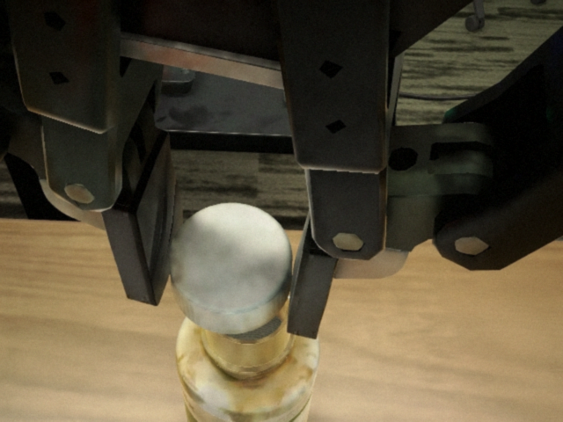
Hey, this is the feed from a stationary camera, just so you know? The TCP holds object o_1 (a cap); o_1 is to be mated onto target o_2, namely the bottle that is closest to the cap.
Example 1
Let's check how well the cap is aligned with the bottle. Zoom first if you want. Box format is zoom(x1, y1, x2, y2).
zoom(80, 162, 340, 422)
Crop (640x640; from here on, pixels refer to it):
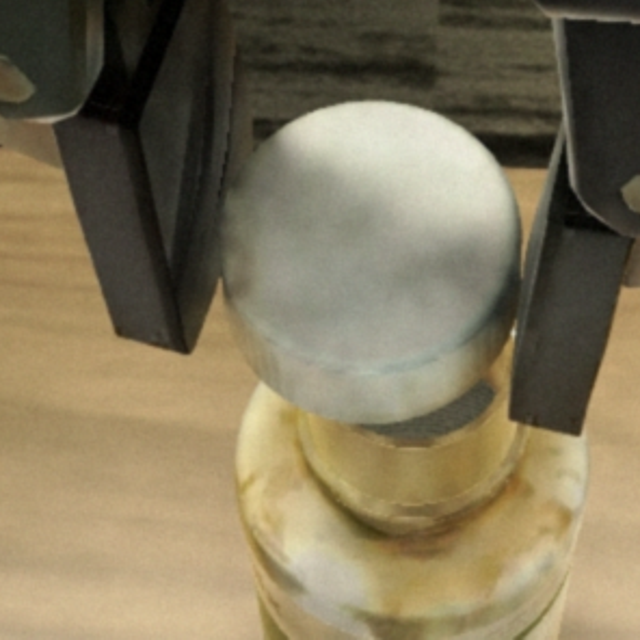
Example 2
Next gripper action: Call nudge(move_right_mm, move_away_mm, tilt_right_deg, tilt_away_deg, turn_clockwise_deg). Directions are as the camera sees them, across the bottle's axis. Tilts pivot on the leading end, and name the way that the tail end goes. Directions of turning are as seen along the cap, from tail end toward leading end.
nudge(4.1, 6.2, 0, 11, 0)
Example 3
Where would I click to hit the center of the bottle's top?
(414, 355)
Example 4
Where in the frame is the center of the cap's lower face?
(372, 283)
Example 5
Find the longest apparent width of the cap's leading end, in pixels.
297
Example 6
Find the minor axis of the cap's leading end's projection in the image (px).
270
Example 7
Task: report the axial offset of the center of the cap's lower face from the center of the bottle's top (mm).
22.3
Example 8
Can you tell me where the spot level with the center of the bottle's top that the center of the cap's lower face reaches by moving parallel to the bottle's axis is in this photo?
(376, 406)
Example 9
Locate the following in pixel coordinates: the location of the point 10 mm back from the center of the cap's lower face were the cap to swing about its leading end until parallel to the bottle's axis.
(370, 219)
